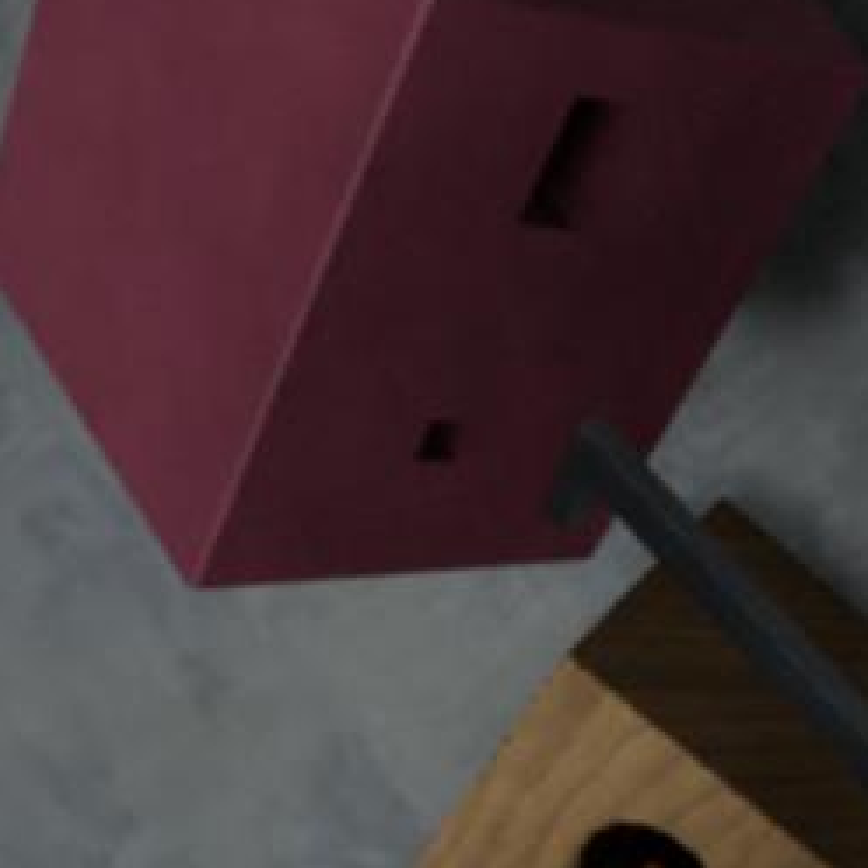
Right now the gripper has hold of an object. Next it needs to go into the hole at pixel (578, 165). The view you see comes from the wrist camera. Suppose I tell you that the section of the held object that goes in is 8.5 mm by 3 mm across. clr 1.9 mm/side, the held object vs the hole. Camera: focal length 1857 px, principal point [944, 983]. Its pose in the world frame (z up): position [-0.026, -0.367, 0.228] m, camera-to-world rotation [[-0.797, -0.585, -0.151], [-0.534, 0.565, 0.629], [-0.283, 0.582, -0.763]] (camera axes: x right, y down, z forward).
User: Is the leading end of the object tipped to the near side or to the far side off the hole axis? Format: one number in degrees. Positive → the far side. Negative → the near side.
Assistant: -6
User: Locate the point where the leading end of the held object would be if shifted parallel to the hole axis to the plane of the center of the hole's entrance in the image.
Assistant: [400, 220]
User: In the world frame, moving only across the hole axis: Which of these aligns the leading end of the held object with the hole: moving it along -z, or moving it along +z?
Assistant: -z
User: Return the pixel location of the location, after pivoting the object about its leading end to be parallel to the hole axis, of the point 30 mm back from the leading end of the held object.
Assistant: [788, 766]
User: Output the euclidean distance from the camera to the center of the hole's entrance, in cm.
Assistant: 16.8 cm
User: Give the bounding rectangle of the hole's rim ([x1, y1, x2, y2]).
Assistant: [516, 95, 643, 230]
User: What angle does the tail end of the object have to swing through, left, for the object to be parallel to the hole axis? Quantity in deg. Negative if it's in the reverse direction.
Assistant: 6
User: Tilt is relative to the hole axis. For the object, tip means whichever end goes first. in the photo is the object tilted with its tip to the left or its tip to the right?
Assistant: left
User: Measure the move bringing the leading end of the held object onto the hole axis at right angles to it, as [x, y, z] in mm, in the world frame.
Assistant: [-6.9, -6.8, -12.6]
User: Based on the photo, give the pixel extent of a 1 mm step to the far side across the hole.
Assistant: 8.5
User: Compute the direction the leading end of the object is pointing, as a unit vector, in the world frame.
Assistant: [0.94, 0.02, -0.34]
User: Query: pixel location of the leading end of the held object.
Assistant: [570, 460]
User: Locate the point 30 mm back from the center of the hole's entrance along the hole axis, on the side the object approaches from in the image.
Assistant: [777, 431]
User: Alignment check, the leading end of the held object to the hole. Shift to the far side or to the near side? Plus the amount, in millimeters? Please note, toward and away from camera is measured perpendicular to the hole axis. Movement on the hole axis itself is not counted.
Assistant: Far side, 7.4 mm
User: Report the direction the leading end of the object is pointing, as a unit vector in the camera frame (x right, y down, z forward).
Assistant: [-0.67, -0.73, 0.13]
